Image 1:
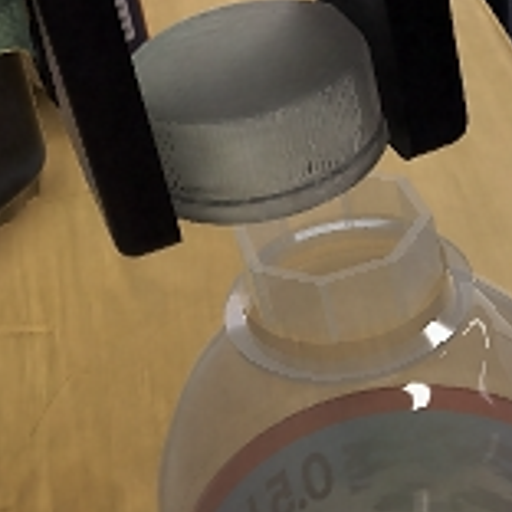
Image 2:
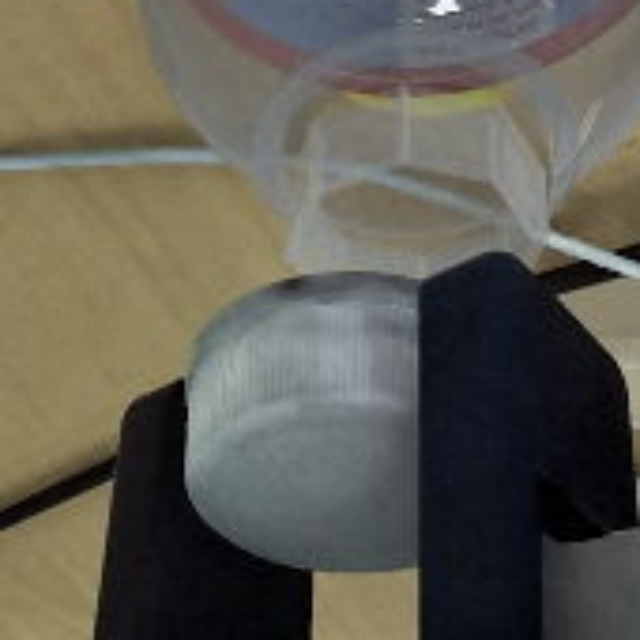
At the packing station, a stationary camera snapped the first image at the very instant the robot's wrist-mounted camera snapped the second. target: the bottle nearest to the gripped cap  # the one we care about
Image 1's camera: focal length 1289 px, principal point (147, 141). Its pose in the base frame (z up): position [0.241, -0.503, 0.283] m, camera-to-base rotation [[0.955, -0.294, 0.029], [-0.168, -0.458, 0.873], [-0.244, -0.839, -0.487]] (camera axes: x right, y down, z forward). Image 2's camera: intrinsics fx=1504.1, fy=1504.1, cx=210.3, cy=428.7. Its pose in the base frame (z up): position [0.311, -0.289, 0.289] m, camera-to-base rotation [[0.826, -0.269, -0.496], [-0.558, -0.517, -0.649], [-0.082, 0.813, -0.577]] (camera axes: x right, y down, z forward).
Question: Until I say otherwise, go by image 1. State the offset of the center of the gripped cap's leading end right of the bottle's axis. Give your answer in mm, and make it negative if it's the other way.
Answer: -5.9
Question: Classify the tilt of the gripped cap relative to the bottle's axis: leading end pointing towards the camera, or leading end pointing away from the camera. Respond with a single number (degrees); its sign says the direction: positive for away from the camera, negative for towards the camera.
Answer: 1
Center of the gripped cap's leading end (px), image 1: (260, 148)
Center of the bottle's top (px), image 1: (330, 221)
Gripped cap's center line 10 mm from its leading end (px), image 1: (243, 73)
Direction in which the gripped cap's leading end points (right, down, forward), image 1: [0.24, 0.83, 0.50]
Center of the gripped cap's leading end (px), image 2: (352, 377)
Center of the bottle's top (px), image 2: (413, 248)
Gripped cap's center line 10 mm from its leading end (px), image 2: (350, 473)
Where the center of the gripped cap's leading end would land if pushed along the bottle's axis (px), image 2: (356, 270)
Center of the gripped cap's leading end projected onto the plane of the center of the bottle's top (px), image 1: (282, 237)
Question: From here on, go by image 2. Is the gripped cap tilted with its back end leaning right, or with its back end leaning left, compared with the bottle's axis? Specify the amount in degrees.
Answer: 1 degree right
